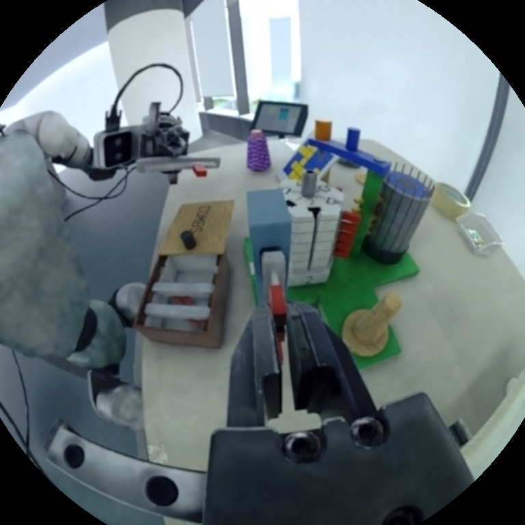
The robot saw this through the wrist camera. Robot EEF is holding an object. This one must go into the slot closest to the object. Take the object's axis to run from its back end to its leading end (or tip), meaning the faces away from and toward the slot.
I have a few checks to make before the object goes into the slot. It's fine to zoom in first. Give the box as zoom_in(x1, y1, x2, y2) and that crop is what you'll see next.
zoom_in(200, 190, 400, 390)
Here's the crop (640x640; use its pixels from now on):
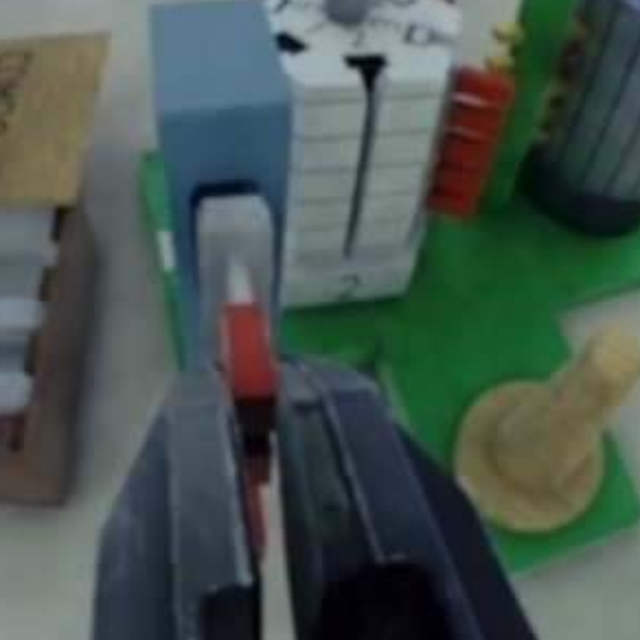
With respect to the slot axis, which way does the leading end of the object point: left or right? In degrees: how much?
0 deg
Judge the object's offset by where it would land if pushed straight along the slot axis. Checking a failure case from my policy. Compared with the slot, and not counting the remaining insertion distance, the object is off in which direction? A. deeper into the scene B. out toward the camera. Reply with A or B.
B
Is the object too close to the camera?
Yes.
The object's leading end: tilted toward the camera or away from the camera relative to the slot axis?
Away
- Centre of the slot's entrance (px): [229, 315]
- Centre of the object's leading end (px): [233, 362]
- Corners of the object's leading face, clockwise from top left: [194, 194], [266, 190], [258, 471], [210, 475]
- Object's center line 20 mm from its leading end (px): [243, 440]
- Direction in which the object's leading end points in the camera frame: [-0.05, -0.58, 0.81]
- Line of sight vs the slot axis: 57 deg
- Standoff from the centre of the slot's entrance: 0.0126 m
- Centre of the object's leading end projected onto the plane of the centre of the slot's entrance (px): [226, 311]
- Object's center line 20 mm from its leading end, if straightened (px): [245, 452]
